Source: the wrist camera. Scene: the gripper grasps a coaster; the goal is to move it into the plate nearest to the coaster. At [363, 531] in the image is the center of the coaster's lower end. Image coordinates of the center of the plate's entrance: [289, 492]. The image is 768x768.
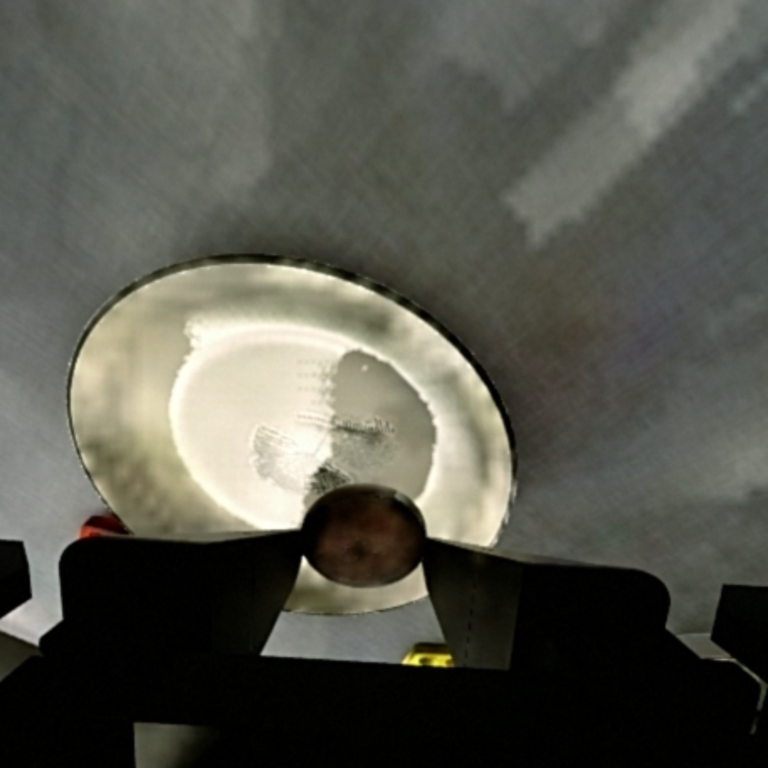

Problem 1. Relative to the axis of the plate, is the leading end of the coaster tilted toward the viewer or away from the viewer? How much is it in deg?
8° away
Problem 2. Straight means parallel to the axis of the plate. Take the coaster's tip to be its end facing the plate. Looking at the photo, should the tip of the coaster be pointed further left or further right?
It should be pointed further right.
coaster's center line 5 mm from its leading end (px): [363, 540]
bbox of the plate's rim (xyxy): [71, 265, 508, 612]
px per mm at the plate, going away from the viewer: 1.8
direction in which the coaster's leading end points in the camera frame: [0.02, -0.46, 0.89]
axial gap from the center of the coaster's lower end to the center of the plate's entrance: 14.2 mm
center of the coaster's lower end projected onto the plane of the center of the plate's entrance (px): [367, 505]
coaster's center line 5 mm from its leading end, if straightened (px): [362, 541]
